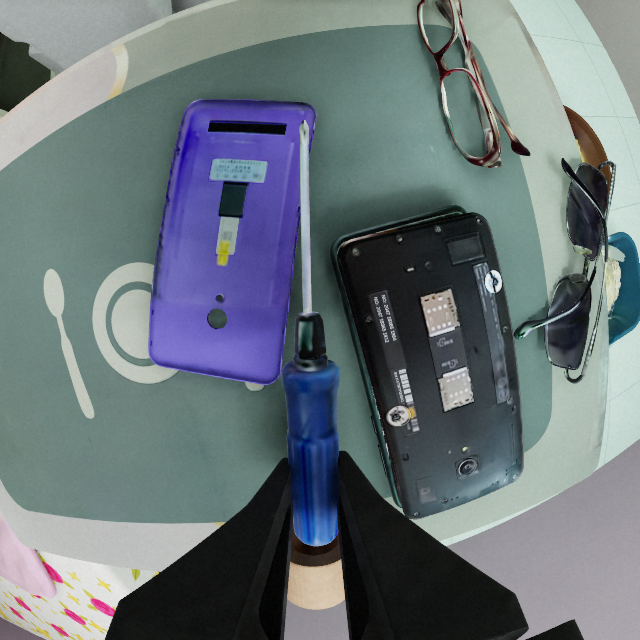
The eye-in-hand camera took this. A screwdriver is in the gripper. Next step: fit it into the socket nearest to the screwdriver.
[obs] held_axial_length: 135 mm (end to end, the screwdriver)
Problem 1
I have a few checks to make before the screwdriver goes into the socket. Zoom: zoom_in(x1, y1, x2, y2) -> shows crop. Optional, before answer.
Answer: zoom_in(210, 350, 500, 640)
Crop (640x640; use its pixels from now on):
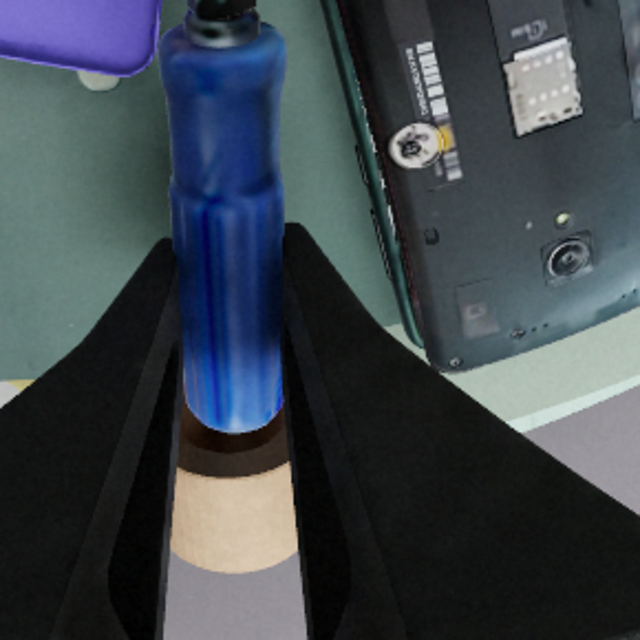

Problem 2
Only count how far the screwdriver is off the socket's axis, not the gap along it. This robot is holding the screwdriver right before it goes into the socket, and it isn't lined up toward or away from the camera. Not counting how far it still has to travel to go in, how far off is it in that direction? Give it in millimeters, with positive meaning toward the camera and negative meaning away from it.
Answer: +9 mm

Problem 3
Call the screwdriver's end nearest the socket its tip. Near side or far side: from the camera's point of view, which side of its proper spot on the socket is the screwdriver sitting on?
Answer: Near side

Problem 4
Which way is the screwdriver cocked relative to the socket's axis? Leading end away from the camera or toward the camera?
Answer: away

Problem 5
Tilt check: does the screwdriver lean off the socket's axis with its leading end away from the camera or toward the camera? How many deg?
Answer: away, 5 deg

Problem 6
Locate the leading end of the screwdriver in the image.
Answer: (235, 406)

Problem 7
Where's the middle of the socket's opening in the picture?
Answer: (229, 414)

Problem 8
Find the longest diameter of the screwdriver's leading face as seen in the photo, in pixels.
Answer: 85 px

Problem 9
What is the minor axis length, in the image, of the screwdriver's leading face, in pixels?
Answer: 60 px

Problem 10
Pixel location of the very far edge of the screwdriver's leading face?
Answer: (233, 376)

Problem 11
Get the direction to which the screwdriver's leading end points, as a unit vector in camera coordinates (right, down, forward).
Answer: [0.02, 0.97, 0.23]

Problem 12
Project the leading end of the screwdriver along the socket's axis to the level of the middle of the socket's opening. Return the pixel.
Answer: (237, 448)
